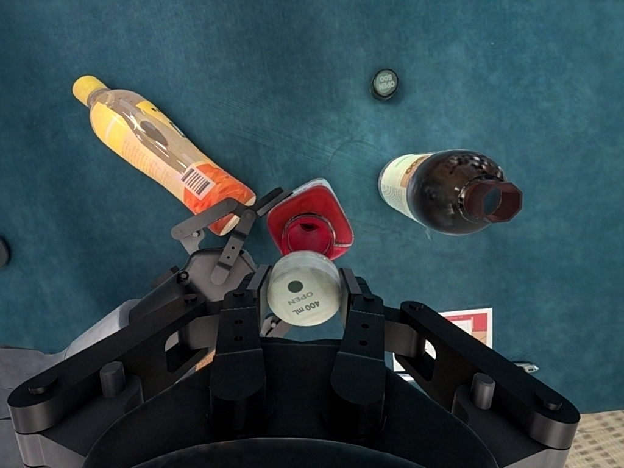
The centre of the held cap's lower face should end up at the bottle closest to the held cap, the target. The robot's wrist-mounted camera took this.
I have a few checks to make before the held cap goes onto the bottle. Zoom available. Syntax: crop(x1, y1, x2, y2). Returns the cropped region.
crop(250, 200, 390, 340)
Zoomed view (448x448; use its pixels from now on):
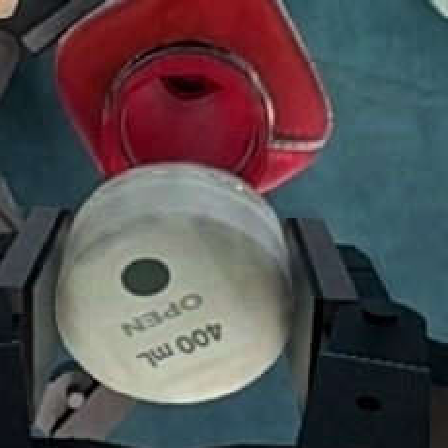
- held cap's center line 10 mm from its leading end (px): [175, 288]
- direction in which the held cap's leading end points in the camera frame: [0.01, -0.44, 0.90]
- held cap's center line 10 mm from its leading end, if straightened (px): [174, 278]
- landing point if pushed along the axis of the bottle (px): [182, 216]
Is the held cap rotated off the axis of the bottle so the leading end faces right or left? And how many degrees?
3° left
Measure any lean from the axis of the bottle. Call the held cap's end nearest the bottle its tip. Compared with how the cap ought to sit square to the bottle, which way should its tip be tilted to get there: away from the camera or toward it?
Away from the camera
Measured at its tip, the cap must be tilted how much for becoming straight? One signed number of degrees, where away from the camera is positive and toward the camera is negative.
+12°
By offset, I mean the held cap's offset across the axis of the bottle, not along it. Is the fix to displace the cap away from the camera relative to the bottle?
No
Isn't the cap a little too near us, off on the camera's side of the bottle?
No
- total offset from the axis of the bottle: 14.6 mm
